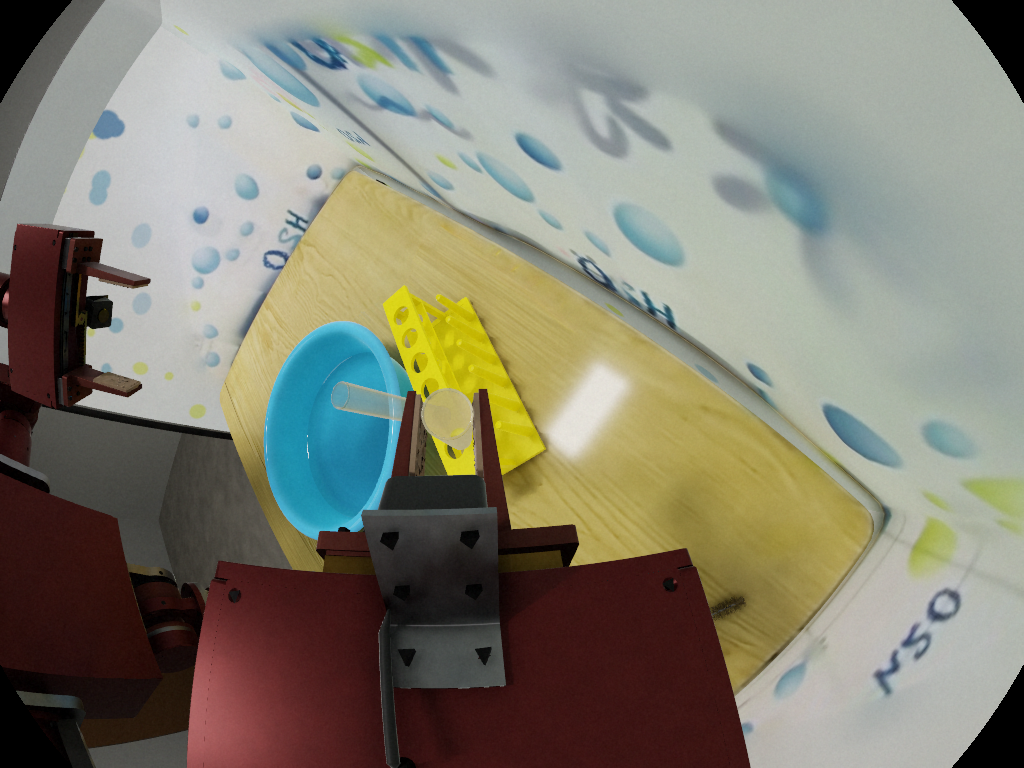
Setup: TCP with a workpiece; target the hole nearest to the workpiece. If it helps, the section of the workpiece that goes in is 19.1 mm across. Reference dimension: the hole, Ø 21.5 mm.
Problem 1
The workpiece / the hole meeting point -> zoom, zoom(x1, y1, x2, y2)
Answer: zoom(380, 360, 500, 480)
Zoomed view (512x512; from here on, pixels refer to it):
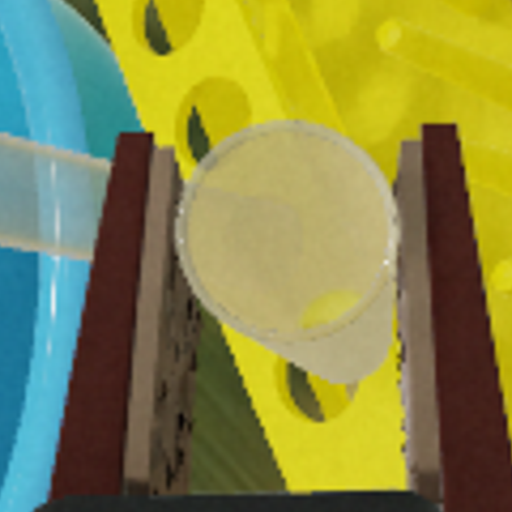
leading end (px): [343, 336]
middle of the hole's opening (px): [316, 371]
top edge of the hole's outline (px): [322, 320]
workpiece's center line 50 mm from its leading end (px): [336, 323]
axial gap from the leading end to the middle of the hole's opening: 9.6 mm
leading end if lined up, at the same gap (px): [291, 369]
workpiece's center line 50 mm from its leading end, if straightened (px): [192, 314]
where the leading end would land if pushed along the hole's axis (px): [368, 339]
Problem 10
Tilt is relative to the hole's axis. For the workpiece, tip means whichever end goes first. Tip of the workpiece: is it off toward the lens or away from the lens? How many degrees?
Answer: Away from the lens, 31.4°
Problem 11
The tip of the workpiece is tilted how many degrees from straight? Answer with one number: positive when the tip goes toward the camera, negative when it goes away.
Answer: -31.4°
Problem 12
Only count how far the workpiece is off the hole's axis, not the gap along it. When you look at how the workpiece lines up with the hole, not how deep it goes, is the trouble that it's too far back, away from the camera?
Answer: No
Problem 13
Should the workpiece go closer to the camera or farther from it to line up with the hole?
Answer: Farther
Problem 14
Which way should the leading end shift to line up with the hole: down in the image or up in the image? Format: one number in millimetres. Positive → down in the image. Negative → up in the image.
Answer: 7.9
